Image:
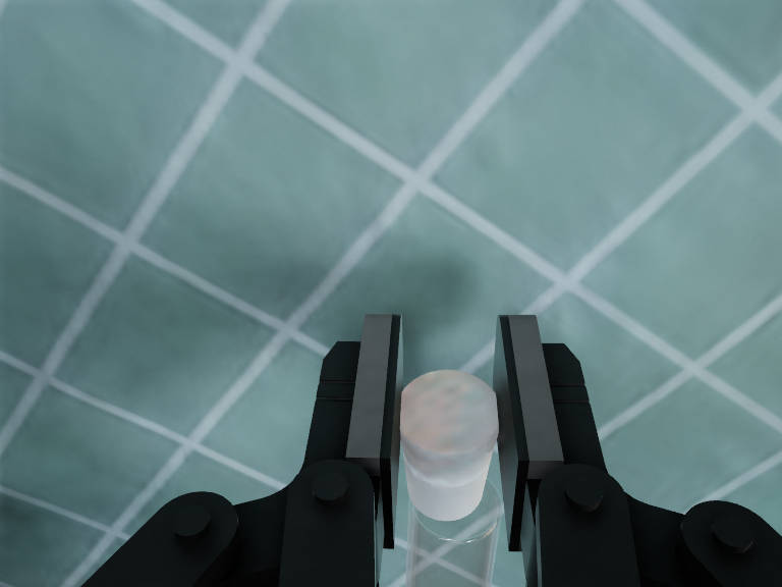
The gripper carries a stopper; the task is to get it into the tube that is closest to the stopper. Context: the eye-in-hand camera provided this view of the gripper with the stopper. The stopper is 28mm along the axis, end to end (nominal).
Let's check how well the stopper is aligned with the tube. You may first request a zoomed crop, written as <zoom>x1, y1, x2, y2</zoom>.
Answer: <zoom>350, 357, 580, 587</zoom>
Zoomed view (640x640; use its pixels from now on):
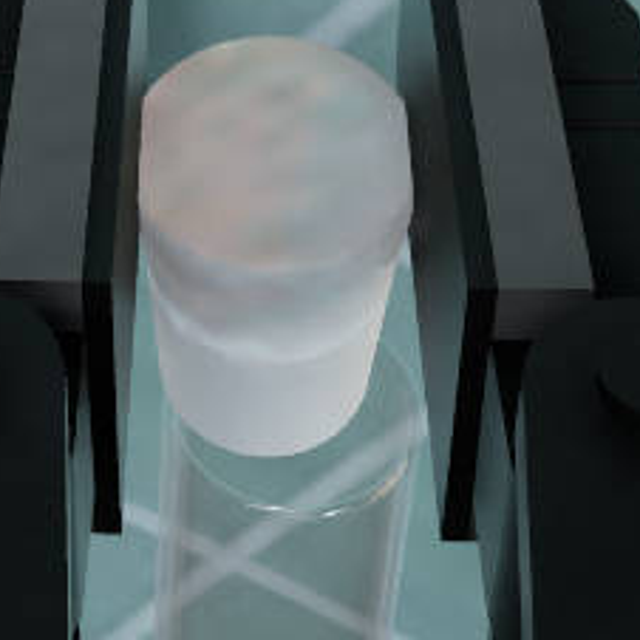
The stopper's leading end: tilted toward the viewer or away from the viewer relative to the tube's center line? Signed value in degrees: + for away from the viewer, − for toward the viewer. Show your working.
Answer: If it were straight, the stopper would be seen about 39° from end-on
It's seen about 31° from end-on
Its back end leans 39 - 31 = 8° toward the viewer, so its leading end points away from the viewer
So: 8
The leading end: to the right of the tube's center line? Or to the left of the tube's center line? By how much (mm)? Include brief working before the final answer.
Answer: Leading end at x=263, y=365, tube at x=292, y=404
Gap along the axis ≈ 2.2 mm
Pushed straight in, it lands at x=262, y=384
Its miss has a component of 32.1 px to the left
Scale that way ≈ 13.13 px/mm
Offset = 32.1 / 13.13 = 2.4 mm
So: Left, 2.4 mm
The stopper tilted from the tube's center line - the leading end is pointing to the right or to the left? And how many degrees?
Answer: Right, 1 deg
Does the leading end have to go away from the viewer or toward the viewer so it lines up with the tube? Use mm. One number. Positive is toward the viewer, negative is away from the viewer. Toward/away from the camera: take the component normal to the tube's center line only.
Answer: 1.6
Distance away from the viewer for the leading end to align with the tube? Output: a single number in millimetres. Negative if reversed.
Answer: -1.6
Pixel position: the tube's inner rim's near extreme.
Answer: x=284, y=505
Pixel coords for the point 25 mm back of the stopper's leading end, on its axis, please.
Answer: x=273, y=172
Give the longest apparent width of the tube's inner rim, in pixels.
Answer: 238 px
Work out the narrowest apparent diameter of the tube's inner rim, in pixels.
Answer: 192 px
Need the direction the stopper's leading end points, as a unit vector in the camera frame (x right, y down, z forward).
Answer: [0.02, 0.70, 0.71]
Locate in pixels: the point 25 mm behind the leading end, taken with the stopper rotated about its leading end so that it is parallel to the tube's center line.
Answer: x=282, y=133
